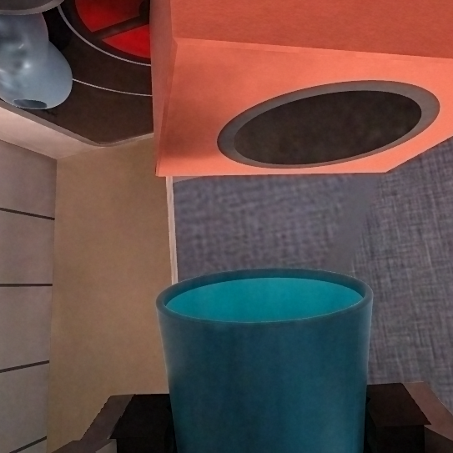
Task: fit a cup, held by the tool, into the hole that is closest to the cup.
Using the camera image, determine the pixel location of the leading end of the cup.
[263, 288]

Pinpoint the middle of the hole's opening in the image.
[324, 135]

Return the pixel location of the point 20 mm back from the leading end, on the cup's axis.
[267, 387]

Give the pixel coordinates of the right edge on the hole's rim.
[418, 122]

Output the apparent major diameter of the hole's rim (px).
191

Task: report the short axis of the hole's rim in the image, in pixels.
67

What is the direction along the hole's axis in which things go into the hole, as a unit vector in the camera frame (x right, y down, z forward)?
[-0.10, -0.96, 0.25]

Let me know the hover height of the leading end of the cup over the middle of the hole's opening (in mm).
34

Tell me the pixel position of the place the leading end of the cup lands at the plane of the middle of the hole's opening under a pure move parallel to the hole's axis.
[247, 132]

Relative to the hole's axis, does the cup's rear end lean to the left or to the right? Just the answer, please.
left

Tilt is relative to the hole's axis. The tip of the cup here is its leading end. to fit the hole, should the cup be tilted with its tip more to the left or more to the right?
left

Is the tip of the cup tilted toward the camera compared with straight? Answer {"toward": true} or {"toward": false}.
{"toward": true}

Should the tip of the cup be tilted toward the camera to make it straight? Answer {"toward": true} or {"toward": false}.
{"toward": false}

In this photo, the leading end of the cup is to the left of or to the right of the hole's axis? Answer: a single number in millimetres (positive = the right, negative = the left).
-17

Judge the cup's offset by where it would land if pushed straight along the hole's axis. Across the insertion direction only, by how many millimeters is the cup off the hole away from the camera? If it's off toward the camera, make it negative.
-8 mm

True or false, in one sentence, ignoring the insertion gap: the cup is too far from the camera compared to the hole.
False, it is not too far from the camera.

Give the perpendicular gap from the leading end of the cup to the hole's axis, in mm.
19
